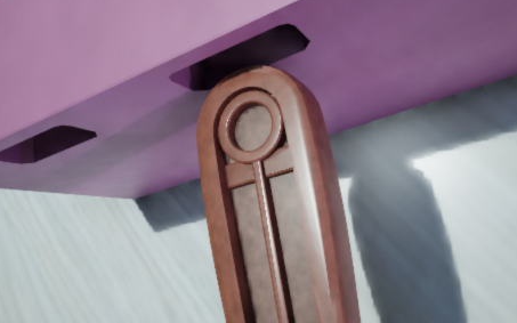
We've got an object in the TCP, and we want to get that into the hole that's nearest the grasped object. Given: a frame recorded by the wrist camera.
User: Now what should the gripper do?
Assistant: Shift the object 2 mm left and 6 mm closer to the camera. Then push it straight in.
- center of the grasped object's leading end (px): [248, 73]
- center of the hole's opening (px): [239, 61]
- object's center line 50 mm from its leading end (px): [288, 302]
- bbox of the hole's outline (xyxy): [171, 23, 310, 90]
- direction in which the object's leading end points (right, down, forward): [-0.17, -0.94, 0.30]

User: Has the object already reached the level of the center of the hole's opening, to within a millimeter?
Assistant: yes
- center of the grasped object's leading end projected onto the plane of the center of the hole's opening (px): [248, 72]
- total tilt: 2°
